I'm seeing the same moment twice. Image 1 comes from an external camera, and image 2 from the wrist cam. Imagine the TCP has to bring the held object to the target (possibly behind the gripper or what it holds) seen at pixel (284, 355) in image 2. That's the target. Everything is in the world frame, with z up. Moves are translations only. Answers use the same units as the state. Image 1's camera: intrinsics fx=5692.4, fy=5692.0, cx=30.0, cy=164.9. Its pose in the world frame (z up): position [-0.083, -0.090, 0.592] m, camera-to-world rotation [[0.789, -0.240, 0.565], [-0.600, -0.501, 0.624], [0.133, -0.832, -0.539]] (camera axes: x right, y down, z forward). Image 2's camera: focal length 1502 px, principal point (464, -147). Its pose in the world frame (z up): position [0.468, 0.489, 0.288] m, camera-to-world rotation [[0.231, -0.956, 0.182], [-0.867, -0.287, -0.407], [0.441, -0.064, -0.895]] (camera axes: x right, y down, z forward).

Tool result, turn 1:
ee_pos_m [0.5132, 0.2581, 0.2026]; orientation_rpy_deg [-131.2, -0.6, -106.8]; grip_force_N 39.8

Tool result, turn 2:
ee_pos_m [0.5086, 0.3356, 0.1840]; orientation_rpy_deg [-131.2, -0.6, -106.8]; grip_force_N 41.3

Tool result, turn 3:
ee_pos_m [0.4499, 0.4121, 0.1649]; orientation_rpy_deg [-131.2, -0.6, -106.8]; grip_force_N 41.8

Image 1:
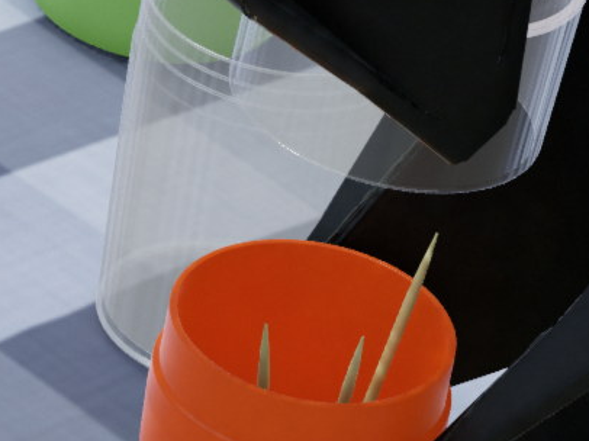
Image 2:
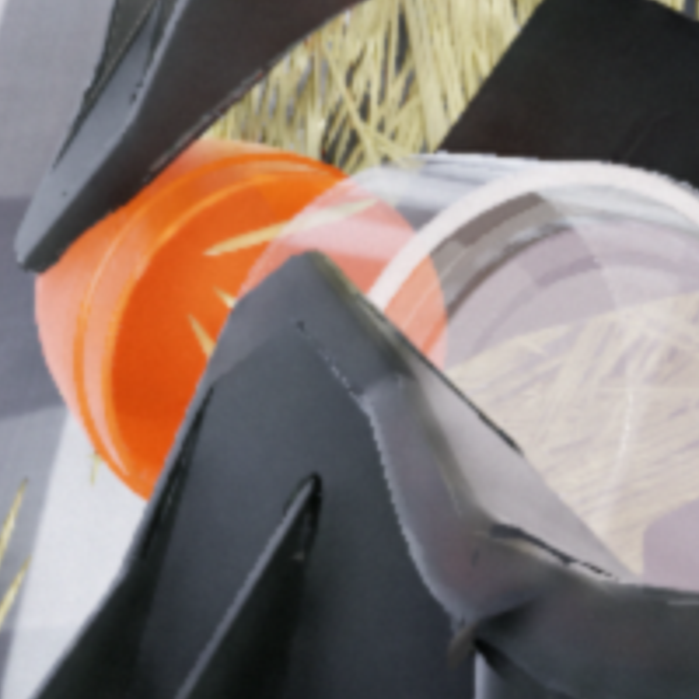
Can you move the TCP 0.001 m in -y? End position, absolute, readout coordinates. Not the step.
[0.4499, 0.4111, 0.1649]
